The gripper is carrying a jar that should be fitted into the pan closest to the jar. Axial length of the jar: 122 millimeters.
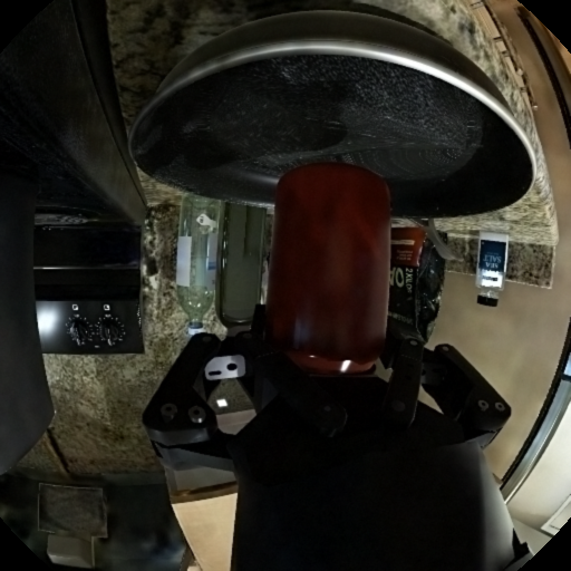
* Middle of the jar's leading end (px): [333, 187]
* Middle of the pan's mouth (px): [331, 186]
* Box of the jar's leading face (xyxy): [279, 159, 386, 206]
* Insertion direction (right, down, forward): [0.07, -0.99, -0.14]
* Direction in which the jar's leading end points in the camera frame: [0.08, -1.00, 0.05]
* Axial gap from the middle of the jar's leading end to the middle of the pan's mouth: 6.8 mm
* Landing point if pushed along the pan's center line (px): [333, 177]

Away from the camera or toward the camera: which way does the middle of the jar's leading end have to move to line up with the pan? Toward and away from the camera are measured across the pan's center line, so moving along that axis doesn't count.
Away

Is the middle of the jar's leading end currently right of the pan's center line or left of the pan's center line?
Right

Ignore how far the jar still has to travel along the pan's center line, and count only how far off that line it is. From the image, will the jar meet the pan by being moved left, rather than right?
Yes

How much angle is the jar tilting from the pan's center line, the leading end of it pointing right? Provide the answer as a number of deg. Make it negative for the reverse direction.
-1

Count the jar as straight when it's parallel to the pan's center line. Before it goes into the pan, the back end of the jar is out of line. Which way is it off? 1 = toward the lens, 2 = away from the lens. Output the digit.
1

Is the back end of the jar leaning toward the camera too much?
Yes
